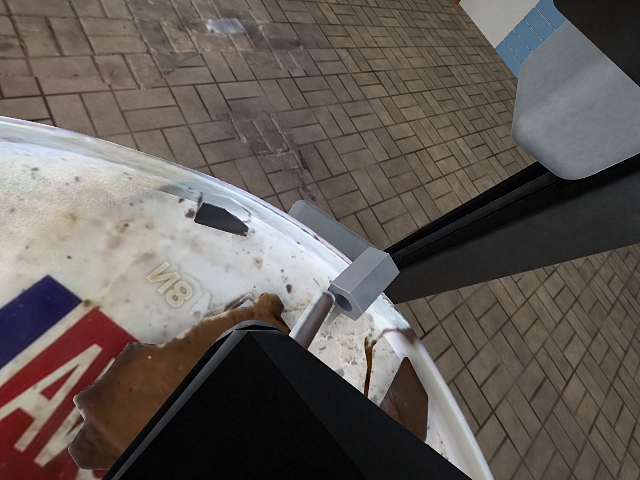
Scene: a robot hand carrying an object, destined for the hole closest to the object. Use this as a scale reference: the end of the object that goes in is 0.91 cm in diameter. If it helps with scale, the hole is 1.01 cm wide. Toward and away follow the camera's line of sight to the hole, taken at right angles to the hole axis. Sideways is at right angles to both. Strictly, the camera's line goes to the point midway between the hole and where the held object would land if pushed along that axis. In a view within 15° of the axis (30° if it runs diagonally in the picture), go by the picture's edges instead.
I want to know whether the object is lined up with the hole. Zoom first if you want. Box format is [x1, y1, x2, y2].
[260, 260, 380, 380]
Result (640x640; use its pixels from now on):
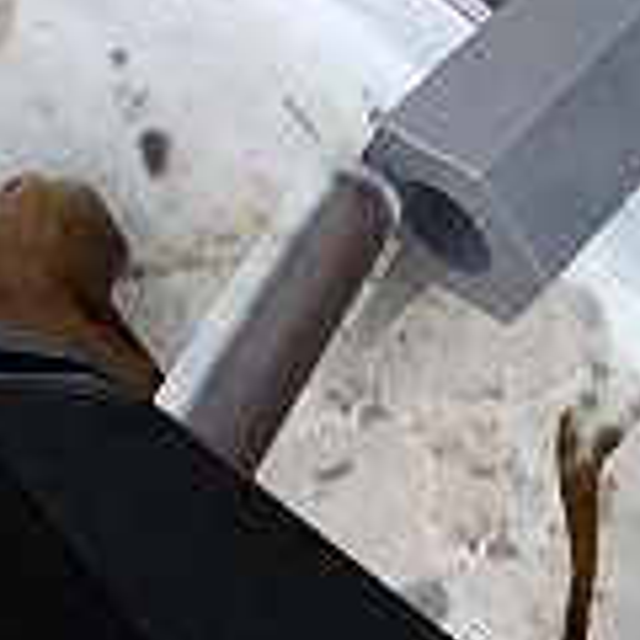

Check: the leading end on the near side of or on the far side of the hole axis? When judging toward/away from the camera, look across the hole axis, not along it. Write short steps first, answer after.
Leading end at (360, 184), hole at (443, 227)
Gap along the axis ≈ 1.5 mm
Pushed straight in, it lands at (372, 173)
Its miss has a component of 13.7 px to the far side
Scale that way ≈ 5.08 px/mm
Offset = 13.7 / 5.08 = 2.7 mm
Final answer: far side

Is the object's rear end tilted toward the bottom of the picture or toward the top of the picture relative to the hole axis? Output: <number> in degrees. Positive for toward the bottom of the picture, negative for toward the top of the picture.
13
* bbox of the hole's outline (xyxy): [397, 178, 491, 275]
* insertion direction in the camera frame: [0.68, -0.54, 0.50]
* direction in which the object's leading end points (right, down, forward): [0.51, -0.69, 0.52]
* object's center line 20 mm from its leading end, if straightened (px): (186, 351)
